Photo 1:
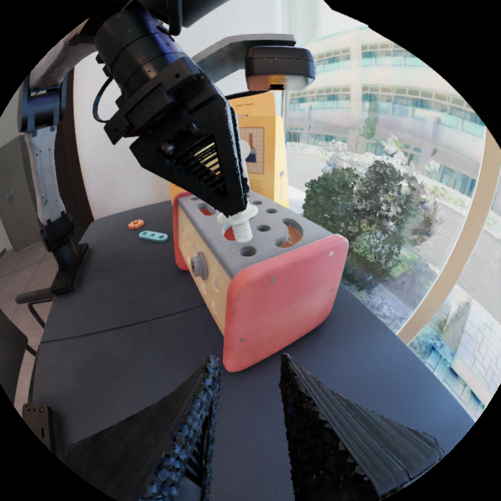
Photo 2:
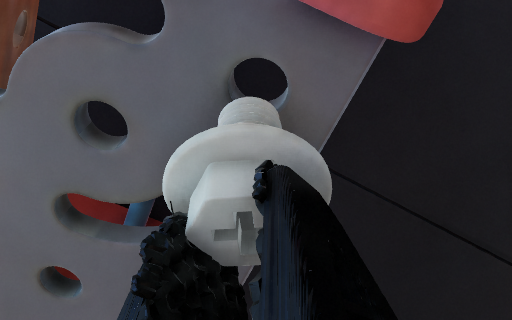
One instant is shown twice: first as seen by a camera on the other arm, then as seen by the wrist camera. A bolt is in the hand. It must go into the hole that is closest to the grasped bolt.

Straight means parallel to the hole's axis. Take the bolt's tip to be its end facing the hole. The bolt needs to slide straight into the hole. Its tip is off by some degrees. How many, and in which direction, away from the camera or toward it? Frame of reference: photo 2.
9.7 degrees, toward the camera.

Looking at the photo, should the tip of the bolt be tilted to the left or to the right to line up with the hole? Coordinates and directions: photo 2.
To the right.

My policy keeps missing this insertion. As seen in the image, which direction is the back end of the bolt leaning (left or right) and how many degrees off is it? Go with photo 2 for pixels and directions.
Right, 10.3 degrees

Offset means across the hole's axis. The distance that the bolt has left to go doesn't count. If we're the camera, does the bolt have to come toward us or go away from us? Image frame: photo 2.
toward us

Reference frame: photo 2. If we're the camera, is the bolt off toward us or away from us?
away from us
